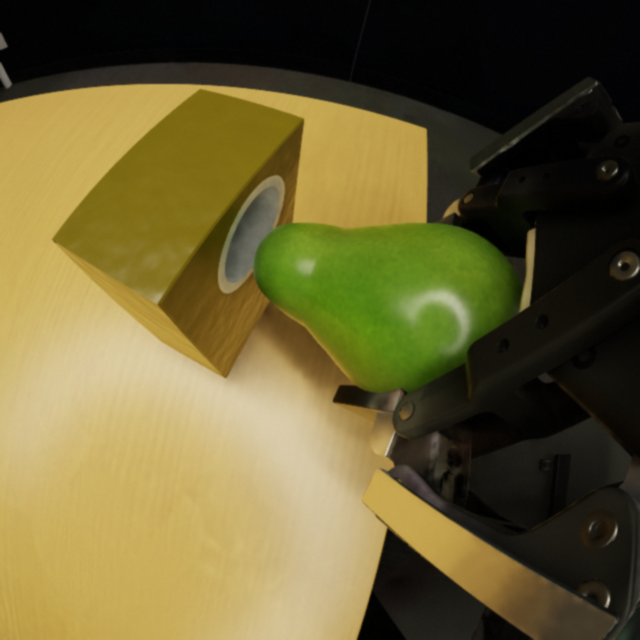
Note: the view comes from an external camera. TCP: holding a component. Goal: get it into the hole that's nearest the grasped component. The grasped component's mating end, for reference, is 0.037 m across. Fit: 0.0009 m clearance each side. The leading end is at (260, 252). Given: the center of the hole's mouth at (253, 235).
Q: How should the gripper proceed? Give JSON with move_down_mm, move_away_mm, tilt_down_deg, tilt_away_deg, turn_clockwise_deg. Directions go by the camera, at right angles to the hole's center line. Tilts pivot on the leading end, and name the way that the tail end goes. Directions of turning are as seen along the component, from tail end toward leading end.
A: {"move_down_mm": -4.6, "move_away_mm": -3.4, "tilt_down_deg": 4, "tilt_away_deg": 7, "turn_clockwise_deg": 0}
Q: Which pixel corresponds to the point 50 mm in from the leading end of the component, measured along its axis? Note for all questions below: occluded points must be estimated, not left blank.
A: (387, 303)
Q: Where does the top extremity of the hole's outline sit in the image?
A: (277, 188)
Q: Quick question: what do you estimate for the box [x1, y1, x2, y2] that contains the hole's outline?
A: [225, 186, 279, 283]
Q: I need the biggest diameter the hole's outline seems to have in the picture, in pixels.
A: 105 px
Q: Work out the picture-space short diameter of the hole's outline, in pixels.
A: 33 px
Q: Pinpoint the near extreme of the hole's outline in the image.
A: (236, 226)
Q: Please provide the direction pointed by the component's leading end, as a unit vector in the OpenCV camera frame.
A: [-0.91, -0.39, 0.16]
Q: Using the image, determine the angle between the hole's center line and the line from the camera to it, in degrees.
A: 71.7 degrees
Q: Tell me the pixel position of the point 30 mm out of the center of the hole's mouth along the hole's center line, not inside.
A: (327, 270)
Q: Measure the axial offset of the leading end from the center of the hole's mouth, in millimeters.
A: 4 mm
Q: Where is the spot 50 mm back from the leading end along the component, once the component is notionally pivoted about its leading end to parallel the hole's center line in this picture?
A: (382, 311)
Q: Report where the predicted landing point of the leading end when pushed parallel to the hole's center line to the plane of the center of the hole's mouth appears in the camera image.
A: (251, 247)
